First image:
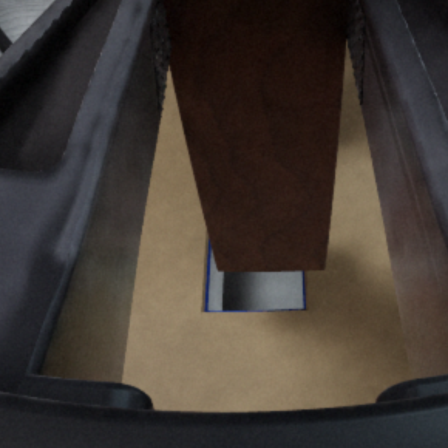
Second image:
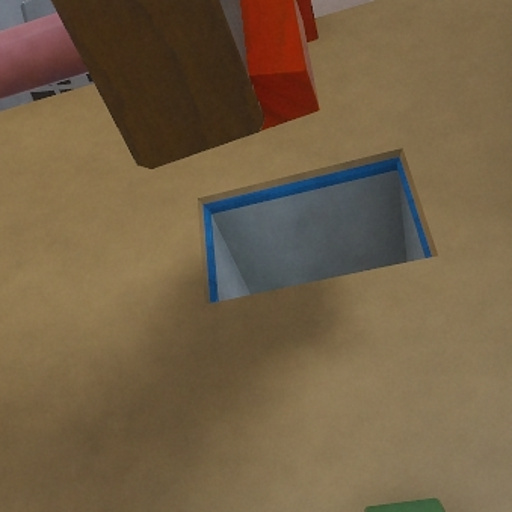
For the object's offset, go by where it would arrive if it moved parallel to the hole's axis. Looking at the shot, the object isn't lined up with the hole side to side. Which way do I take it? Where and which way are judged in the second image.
Right
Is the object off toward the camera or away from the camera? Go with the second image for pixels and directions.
toward the camera
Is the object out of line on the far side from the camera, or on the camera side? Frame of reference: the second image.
On the camera side, 5 mm.
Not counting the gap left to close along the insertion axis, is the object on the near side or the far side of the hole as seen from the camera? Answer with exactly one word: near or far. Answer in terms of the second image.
near
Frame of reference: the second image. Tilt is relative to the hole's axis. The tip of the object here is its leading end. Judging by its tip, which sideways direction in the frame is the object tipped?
Right
